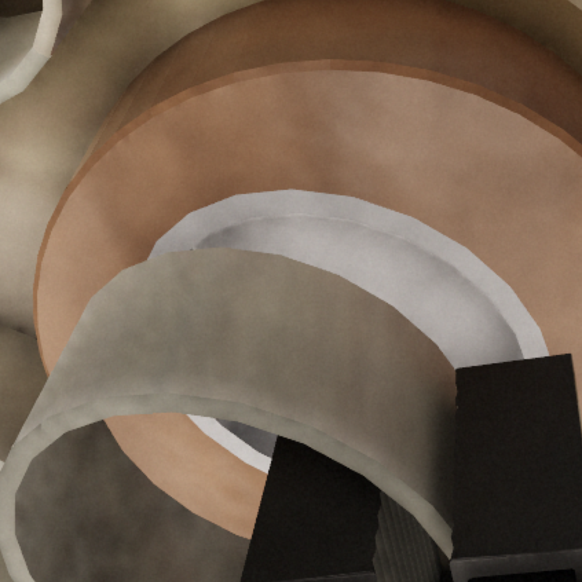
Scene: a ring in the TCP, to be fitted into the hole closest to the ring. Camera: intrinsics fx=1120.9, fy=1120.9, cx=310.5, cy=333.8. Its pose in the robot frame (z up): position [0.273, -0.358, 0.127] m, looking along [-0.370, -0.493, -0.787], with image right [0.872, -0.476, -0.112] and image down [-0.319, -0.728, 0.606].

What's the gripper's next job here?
Tilt the ring's tail end 4.7° farther from the camera, pivoting on its leading end. Shift the ring 0.0047 m right and 0.0047 m farther from the camera. Then guide it straight in.

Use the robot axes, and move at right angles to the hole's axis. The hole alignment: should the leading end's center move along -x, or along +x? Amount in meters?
+x, 0.0011 m

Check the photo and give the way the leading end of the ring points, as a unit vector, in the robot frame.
[-0.04, -0.07, -1.00]

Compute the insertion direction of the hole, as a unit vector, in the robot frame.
[0.00, 0.00, -1.00]

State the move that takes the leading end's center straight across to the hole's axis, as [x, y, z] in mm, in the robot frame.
[1.1, -6.5, 0.0]
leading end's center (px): (280, 420)
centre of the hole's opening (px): (346, 364)
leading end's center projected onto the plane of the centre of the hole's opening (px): (301, 315)
